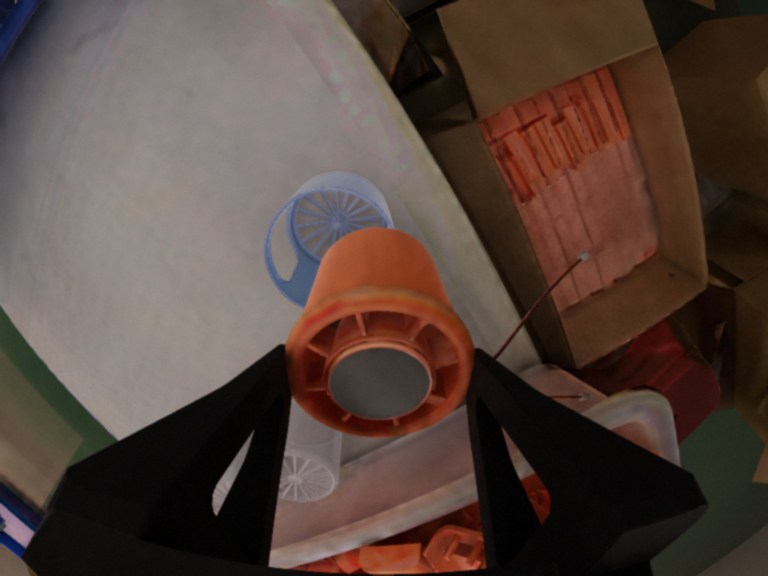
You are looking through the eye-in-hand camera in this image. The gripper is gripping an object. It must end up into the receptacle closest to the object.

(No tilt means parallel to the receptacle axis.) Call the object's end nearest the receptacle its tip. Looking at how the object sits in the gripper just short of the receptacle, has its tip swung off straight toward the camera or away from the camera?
Its tip has swung 6° toward the camera.
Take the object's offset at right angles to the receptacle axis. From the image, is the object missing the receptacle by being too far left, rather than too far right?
No
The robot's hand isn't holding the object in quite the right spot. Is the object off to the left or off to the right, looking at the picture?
It's off to the right.
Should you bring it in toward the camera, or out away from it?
In toward the camera
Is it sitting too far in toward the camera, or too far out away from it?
Too far out away from it
